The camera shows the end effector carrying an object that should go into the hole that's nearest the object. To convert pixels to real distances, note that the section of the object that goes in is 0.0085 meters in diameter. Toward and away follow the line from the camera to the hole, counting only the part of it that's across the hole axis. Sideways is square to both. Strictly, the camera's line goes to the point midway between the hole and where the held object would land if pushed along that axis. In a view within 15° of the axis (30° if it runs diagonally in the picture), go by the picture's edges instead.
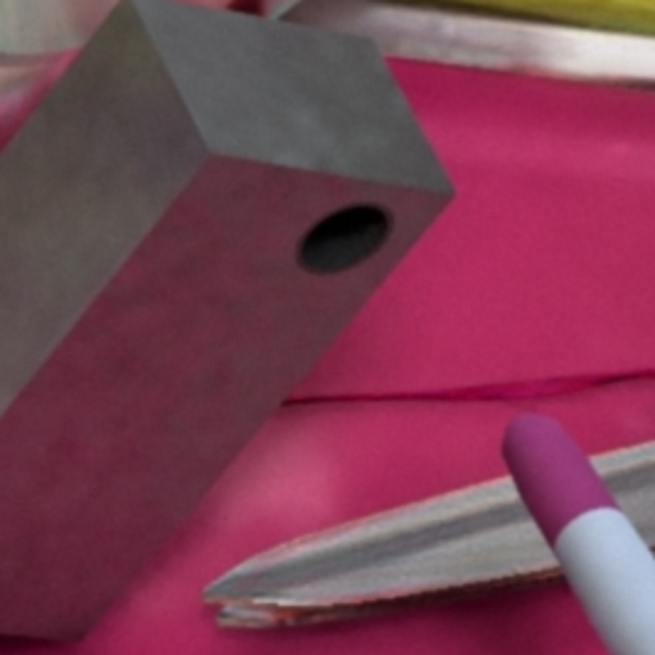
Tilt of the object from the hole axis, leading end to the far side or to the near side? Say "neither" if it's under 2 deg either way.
Far side
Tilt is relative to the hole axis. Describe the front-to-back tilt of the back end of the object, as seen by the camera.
Leaning toward the camera
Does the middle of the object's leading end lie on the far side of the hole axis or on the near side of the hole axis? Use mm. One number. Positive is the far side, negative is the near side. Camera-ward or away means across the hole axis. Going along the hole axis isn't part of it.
8
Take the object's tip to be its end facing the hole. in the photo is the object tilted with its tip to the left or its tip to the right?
left
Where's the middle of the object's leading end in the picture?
[522, 427]
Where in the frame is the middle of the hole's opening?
[344, 238]
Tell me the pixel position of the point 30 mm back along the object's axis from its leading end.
[645, 625]
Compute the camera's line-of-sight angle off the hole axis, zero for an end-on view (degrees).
56 deg
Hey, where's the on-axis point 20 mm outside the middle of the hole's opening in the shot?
[418, 377]
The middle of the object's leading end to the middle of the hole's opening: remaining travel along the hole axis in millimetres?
26 mm
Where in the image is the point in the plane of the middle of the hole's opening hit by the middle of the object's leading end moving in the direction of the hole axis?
[423, 243]
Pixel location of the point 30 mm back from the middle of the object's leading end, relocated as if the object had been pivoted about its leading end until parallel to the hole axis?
[640, 647]
